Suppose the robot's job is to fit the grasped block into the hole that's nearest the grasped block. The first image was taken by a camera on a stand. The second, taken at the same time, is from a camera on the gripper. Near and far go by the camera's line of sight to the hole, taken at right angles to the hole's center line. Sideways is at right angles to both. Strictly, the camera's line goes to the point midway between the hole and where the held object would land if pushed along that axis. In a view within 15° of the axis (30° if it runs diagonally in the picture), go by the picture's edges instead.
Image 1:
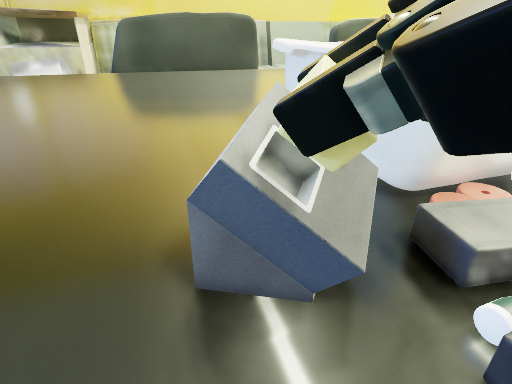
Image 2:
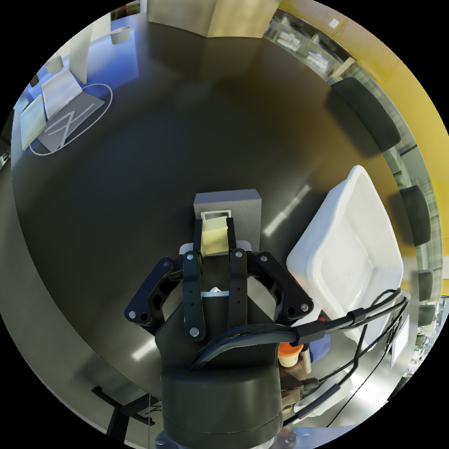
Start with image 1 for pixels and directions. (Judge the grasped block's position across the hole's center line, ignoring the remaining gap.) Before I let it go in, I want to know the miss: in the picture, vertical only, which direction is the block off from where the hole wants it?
Up
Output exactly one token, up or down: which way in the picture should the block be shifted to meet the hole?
down
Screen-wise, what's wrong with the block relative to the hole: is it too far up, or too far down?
It's too far up on the screen.
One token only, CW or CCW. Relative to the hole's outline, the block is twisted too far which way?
CCW
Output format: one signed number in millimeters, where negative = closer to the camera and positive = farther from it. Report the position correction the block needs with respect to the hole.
1.5
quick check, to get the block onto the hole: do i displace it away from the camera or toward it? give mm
away from the camera, 1.5 mm
